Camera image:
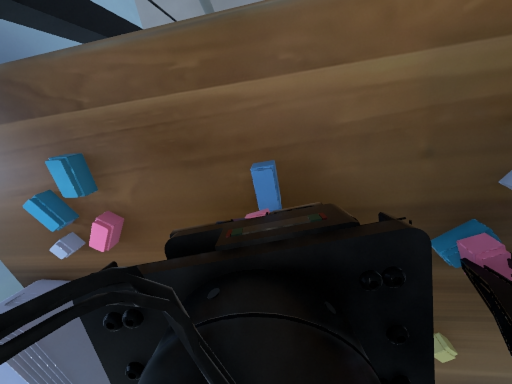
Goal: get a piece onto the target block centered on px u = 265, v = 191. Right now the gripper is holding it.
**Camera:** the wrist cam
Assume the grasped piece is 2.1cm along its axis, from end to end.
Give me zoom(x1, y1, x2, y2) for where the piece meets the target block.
zoom(210, 150, 350, 290)
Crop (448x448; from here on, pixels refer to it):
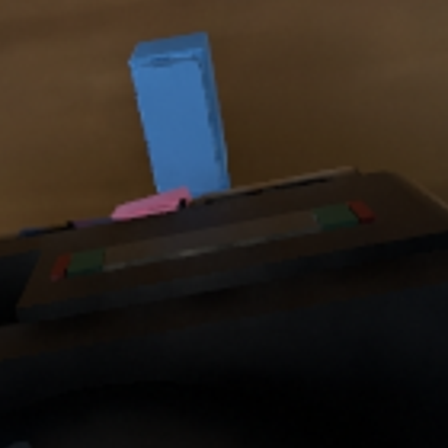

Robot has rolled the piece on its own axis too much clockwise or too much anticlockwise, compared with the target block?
anticlockwise

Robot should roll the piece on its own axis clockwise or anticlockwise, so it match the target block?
clockwise

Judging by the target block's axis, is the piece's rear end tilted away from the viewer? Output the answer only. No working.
No

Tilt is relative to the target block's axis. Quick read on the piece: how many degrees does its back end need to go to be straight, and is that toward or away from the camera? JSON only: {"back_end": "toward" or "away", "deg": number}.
{"back_end": "away", "deg": 22}

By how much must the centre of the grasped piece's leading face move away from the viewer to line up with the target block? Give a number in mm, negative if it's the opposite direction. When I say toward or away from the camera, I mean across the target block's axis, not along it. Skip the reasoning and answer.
-24.9

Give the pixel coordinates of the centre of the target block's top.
x=178, y=132

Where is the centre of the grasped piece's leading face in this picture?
x=162, y=232

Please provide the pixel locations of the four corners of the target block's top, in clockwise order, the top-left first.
x=131, y=69, x=200, y=59, x=222, y=191, x=159, y=198

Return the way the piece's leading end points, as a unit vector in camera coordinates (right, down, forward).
[0.06, -0.05, 1.00]

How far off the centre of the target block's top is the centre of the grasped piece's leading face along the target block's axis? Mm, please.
9.5 mm

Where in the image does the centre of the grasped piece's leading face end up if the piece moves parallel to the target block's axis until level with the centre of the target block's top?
x=165, y=213
